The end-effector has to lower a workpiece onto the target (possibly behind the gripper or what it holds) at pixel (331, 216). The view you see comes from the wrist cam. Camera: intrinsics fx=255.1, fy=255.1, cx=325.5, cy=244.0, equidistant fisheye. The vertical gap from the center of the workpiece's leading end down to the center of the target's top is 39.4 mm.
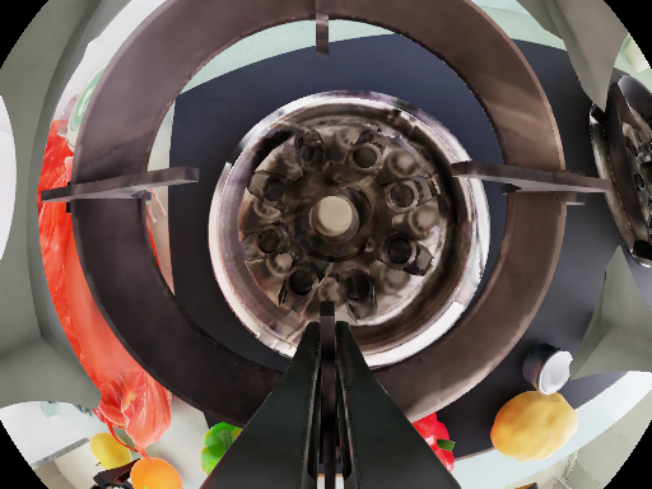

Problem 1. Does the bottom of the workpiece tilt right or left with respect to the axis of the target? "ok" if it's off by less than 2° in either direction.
left

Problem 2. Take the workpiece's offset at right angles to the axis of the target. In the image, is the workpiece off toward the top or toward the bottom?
Top

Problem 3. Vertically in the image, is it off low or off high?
High

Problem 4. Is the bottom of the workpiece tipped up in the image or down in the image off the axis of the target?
up

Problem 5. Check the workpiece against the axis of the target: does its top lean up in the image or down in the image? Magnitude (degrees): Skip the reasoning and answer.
down, 9°

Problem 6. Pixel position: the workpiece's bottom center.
[325, 184]

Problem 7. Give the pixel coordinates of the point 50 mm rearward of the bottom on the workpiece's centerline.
[324, 160]

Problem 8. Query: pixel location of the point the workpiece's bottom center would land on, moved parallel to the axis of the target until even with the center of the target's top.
[335, 201]
